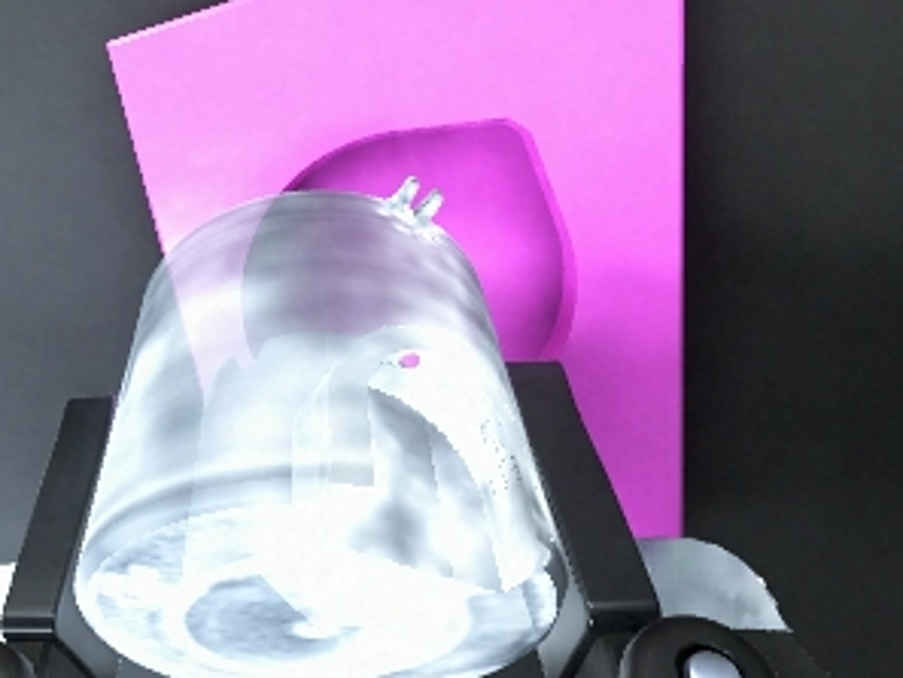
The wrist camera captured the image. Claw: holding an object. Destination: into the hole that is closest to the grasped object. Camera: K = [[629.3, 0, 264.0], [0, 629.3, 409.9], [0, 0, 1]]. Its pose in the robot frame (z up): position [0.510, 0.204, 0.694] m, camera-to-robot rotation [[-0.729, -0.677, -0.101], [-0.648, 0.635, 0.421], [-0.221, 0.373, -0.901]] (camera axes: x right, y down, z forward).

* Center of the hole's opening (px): (406, 297)
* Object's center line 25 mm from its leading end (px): (320, 452)
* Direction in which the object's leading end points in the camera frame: [0.03, -0.75, 0.66]
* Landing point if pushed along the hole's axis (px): (328, 316)
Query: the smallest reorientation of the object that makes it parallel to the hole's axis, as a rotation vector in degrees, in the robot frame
[13, 25, 0]
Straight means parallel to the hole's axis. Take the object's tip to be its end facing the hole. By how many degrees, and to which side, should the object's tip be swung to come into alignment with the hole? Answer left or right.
10 degrees, right
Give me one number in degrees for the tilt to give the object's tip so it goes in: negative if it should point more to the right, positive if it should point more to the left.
-10°
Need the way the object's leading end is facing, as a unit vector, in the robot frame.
[0.41, -0.22, -0.88]
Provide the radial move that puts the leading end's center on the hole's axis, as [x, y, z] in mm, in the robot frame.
[-7.9, -12.9, 0.0]
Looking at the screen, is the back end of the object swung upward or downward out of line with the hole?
downward
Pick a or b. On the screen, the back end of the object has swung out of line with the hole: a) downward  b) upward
a
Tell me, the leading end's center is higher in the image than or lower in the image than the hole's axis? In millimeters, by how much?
4.4 mm lower
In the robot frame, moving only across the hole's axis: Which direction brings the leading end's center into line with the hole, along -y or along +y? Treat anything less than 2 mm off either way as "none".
-y
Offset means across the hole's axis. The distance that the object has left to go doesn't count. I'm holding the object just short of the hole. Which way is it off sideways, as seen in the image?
Left.
